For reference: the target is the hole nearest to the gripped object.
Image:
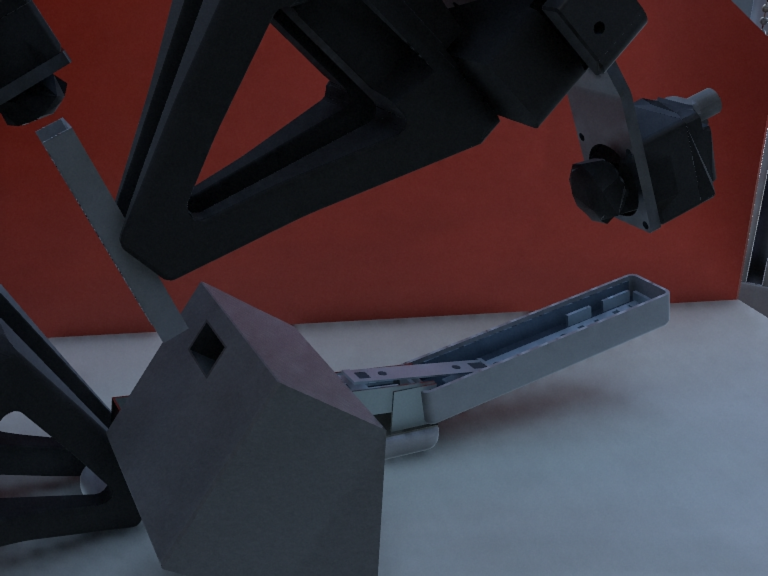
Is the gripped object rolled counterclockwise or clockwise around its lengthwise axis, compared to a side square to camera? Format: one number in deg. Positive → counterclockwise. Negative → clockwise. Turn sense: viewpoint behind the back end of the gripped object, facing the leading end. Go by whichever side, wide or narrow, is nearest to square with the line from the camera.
2
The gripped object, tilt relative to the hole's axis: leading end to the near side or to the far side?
far side
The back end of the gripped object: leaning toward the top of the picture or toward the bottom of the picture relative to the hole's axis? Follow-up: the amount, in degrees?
up, 31°
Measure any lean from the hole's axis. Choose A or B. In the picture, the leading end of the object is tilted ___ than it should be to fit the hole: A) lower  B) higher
A
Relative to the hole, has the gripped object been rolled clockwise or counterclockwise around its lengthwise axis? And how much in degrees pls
counterclockwise, 2°
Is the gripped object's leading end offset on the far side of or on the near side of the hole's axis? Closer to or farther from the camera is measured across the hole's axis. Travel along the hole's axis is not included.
near side
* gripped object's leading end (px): [169, 326]
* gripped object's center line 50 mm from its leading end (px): [55, 133]
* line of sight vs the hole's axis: 63°
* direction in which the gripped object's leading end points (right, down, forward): [0.36, 0.80, 0.47]
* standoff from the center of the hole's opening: 12.1 mm
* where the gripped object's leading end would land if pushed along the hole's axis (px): [212, 345]
